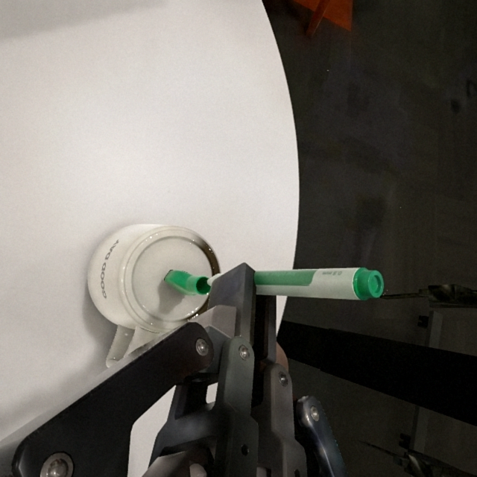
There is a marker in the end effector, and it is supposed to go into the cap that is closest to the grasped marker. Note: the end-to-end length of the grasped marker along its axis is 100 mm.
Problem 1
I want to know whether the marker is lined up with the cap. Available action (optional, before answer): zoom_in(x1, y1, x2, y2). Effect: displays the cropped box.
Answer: zoom_in(150, 230, 250, 330)
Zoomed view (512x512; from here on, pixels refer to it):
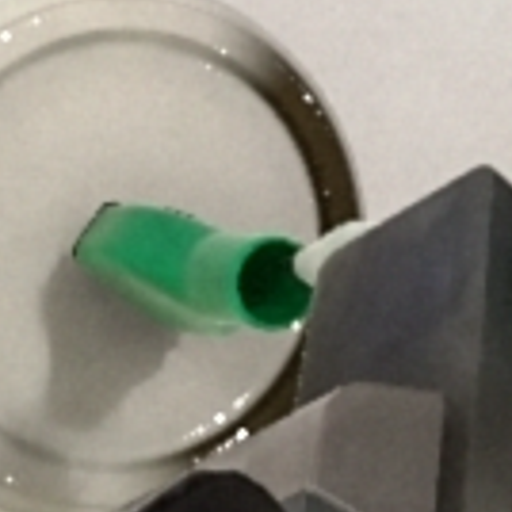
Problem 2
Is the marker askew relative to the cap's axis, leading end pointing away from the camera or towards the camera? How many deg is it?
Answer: Towards, 9 degrees
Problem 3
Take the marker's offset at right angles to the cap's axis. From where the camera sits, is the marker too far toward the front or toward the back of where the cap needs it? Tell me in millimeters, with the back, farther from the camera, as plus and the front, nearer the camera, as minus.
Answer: -6.5 mm
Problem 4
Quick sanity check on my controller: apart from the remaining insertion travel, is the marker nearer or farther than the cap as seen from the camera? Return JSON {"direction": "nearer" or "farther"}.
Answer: {"direction": "nearer"}
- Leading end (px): x=279, y=264
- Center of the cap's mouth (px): x=276, y=283
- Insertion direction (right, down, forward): [-0.48, 0.07, 0.87]
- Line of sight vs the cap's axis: 23 degrees
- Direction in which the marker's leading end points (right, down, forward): [-0.61, 0.09, 0.79]
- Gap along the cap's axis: 15.3 mm
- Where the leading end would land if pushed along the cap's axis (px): x=224, y=259
